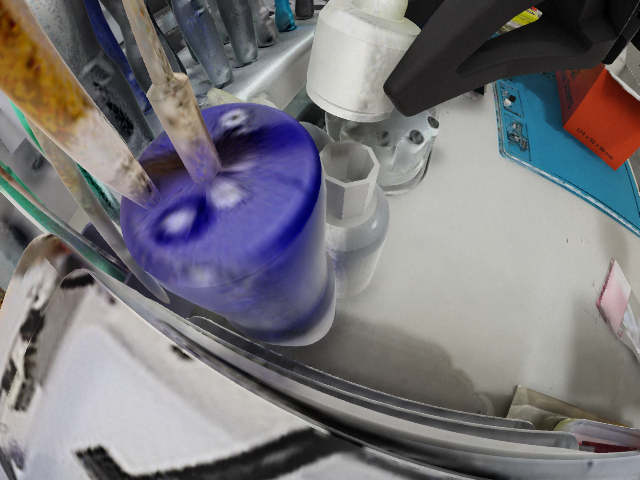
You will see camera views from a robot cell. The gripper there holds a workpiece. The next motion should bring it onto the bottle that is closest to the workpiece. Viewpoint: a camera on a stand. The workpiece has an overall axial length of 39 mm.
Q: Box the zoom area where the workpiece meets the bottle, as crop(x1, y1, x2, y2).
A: crop(180, 0, 510, 330)
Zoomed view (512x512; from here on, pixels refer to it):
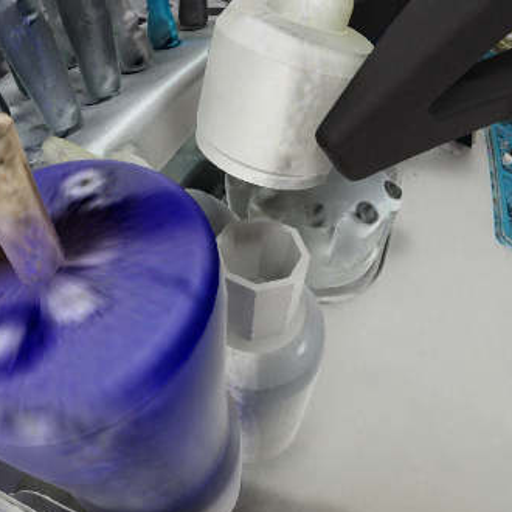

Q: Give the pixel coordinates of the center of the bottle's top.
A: (260, 250)

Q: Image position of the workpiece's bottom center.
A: (265, 145)

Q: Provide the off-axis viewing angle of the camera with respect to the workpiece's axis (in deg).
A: 59.6°

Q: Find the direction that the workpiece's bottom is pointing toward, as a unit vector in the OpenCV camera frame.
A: [-0.19, 0.45, 0.87]

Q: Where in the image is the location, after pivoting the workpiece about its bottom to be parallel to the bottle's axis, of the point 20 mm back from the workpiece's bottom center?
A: (273, 29)

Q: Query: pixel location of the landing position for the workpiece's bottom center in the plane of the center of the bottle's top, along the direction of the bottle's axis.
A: (258, 226)

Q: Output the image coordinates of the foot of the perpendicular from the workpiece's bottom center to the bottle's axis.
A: (268, 168)

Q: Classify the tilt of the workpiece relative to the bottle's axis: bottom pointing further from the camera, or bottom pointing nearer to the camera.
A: nearer

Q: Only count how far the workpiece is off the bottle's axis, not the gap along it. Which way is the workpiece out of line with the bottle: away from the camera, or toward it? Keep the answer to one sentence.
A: It is out of line away from the camera.

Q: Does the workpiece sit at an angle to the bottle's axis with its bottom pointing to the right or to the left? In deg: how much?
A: left, 11.6°

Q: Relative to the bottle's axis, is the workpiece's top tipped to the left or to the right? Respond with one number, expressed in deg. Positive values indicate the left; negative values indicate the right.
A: -11.6

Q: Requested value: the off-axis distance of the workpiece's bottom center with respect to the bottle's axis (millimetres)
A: 6.1 mm
